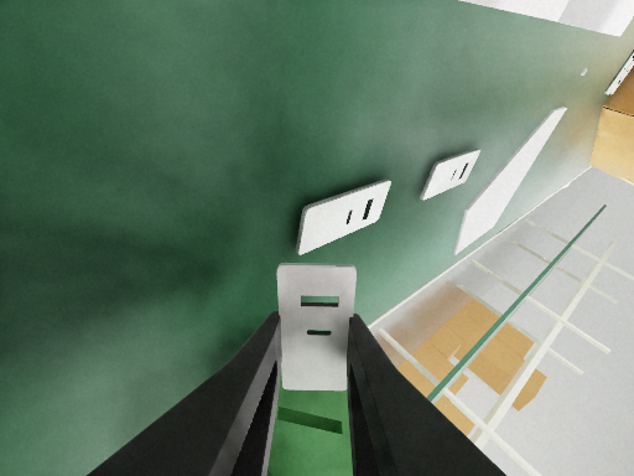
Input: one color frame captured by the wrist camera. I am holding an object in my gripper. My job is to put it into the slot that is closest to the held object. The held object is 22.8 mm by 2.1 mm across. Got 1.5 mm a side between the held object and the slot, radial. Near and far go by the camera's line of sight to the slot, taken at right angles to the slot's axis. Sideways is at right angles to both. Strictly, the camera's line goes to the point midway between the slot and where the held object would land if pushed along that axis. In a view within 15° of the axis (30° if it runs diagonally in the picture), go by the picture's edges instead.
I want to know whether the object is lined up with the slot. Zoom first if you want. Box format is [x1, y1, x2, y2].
[170, 166, 480, 476]
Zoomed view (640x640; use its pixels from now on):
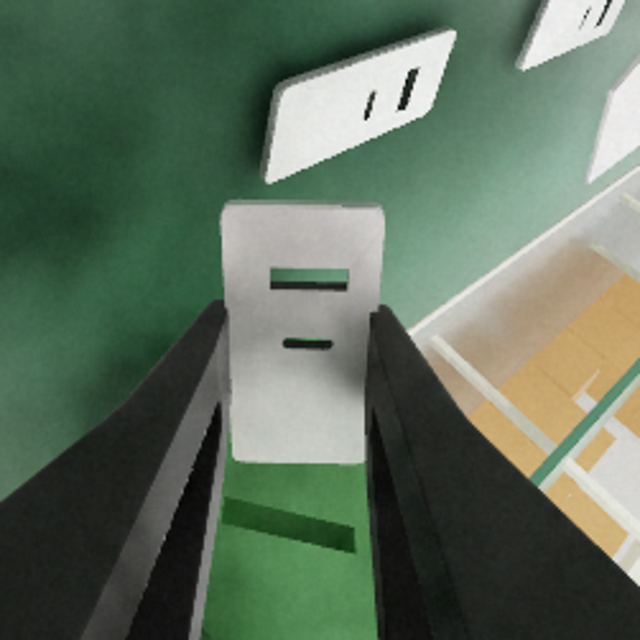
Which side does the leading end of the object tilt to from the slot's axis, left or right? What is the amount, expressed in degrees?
18° right
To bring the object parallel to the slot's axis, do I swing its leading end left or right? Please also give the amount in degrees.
18° left
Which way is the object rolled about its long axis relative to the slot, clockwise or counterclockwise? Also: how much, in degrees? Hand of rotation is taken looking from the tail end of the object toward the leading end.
0°
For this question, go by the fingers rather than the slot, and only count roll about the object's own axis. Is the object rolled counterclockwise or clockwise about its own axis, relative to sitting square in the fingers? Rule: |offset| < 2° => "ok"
ok
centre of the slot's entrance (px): (290, 525)
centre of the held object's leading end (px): (299, 457)
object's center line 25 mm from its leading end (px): (300, 346)
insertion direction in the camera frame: [-0.34, 0.82, 0.46]
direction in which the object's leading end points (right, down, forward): [-0.01, 0.89, 0.46]
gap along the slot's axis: 17.9 mm
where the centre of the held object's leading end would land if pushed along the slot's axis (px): (266, 518)
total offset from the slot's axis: 4.5 mm
